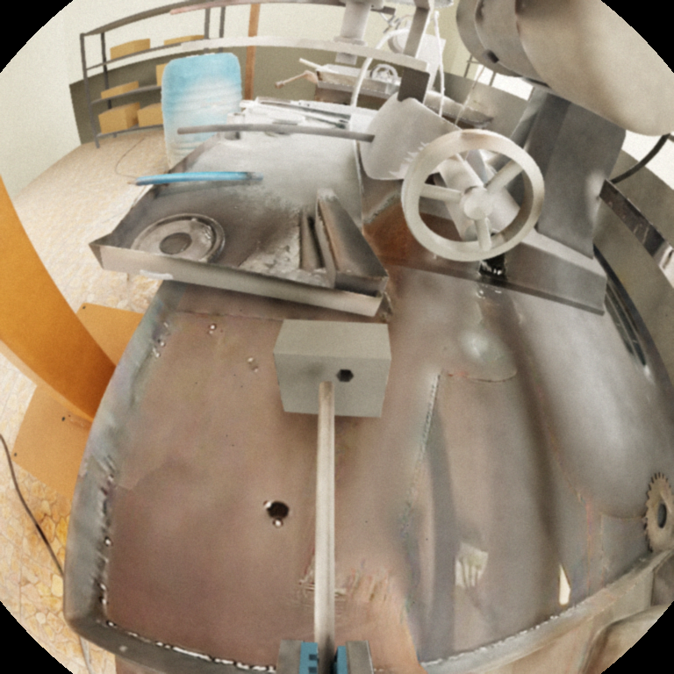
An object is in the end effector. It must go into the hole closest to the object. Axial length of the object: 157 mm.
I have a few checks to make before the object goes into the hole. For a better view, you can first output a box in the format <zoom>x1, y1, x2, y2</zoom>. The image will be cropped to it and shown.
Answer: <zoom>270, 330, 410, 470</zoom>
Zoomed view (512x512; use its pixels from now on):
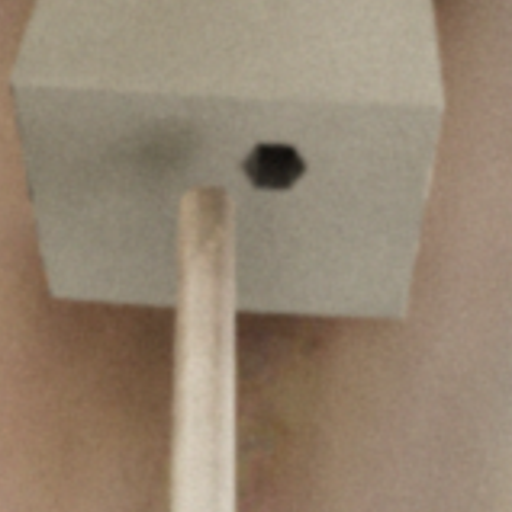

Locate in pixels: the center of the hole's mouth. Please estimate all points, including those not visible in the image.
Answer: (273, 167)

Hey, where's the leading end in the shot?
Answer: (207, 199)

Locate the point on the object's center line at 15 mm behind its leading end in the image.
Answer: (205, 334)

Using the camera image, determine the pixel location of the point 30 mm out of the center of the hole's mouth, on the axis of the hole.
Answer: (257, 401)

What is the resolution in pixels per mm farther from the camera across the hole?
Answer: 6.4

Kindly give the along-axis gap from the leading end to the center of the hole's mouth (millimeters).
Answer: 9

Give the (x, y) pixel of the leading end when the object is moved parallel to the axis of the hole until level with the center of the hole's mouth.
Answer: (214, 140)

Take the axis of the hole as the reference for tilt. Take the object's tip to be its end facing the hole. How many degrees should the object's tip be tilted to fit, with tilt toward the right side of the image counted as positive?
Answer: 5°

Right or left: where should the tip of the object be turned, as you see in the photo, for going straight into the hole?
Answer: right

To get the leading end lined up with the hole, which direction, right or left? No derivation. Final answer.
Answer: right

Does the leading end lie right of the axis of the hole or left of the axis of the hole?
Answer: left

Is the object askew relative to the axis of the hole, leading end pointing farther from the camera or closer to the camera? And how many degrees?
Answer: 11 degrees closer

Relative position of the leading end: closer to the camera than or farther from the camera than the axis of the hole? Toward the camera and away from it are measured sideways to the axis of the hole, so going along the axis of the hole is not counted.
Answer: closer

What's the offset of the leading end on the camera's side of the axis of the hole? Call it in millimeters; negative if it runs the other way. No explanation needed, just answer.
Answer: 3
